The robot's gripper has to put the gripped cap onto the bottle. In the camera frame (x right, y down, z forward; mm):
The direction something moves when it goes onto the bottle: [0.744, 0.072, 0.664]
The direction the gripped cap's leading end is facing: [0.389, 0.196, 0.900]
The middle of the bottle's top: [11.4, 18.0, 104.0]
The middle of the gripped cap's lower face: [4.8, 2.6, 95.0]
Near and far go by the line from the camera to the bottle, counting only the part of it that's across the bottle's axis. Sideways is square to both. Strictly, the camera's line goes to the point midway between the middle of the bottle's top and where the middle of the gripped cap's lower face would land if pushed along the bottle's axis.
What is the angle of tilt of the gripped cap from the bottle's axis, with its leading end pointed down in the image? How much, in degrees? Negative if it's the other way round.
6
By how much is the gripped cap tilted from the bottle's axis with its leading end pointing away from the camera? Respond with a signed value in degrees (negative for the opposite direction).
25
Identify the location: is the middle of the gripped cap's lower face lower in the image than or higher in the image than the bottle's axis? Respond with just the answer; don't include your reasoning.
Higher
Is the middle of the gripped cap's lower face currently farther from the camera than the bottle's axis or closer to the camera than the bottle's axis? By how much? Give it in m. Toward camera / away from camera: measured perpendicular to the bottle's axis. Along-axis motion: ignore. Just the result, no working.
Closer, 0.0034 m
